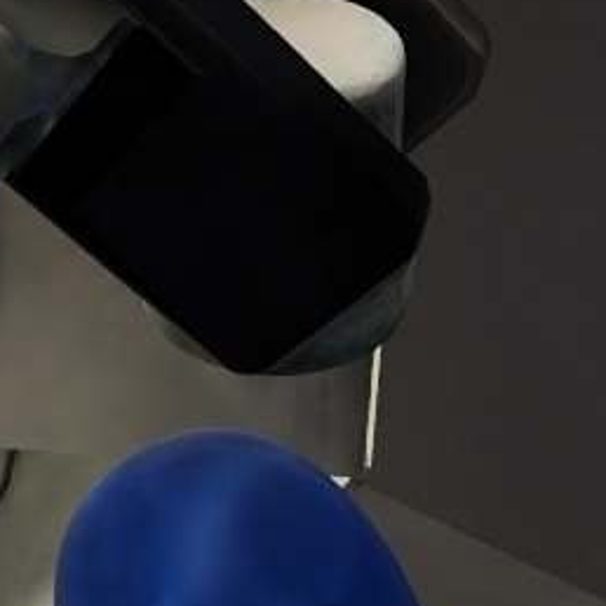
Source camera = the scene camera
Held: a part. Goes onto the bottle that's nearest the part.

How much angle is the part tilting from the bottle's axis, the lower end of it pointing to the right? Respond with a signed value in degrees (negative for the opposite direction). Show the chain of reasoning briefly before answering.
Lower end at (275, 292)
20 mm back along its center line: (284, 98)
If it were straight, that would be at (278, 93)
The difference has a component of 5.6 px to the right
At about 11.84 px/mm, that's 5.6 / 11.84 = 0.5 mm
Its top leans asin(0.5 / 20) = 1° that way, so its lower end points to the left
So: -1

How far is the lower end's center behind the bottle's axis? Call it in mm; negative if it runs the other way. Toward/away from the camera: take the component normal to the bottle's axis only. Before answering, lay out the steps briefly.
Lower end at (275, 292), bottle at (229, 484)
Gap along the axis ≈ 27.0 mm
Pushed straight on, it lands at (271, 499)
Its miss has a component of 15.1 px toward the viewer
Scale that way ≈ 6.07 px/mm
Offset = 15.1 / 6.07 = 2.5 mm
So: -2.5
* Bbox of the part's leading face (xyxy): [143, 217, 409, 378]
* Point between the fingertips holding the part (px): (375, 207)
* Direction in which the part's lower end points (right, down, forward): [0.02, 0.67, 0.74]
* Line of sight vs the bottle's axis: 48°
